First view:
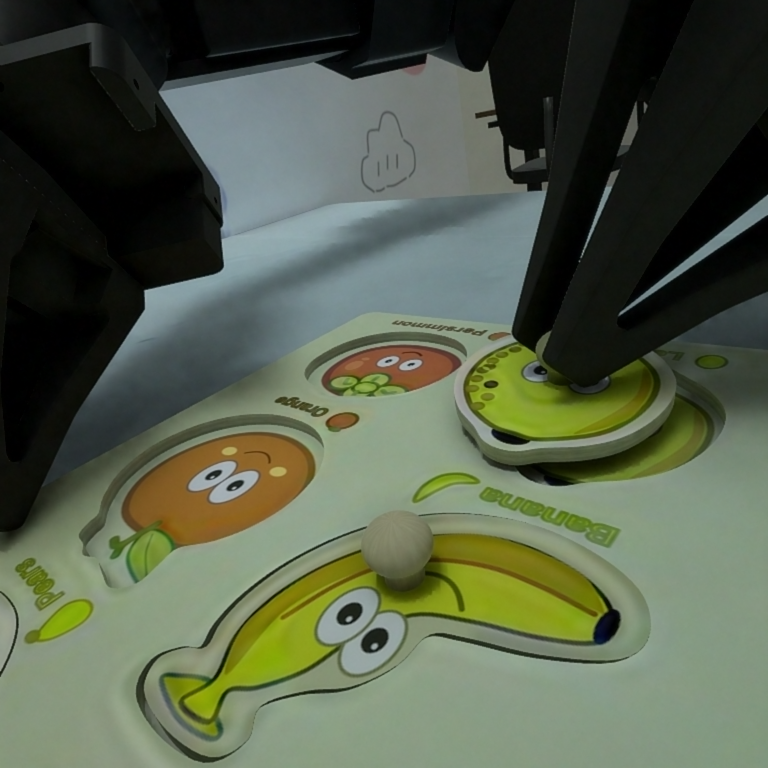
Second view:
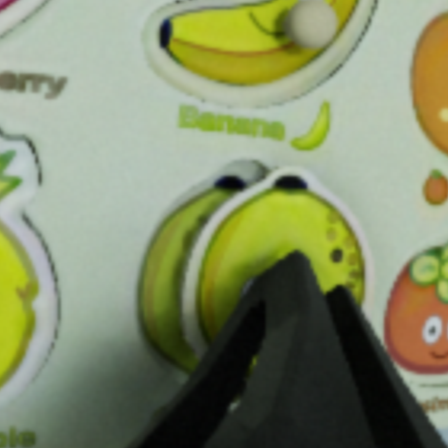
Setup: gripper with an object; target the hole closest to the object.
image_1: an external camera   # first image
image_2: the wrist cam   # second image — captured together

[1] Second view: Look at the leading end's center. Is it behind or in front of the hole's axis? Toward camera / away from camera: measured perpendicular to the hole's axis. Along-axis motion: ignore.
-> Behind
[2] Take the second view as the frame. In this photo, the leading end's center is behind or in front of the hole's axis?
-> Behind
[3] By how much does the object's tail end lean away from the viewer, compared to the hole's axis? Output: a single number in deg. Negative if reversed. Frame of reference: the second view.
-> -7
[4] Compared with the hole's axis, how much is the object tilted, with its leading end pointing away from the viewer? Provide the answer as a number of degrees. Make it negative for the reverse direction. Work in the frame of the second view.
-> 7
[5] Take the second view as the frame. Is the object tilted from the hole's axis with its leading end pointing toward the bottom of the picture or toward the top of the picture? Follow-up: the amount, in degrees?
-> 1° down
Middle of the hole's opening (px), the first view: (598, 412)
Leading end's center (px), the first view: (558, 391)
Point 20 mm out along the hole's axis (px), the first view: (595, 333)
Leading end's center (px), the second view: (278, 290)
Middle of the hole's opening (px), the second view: (235, 286)
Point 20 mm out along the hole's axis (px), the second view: (276, 305)
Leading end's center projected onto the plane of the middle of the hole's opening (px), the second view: (270, 287)
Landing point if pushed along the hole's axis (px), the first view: (559, 404)
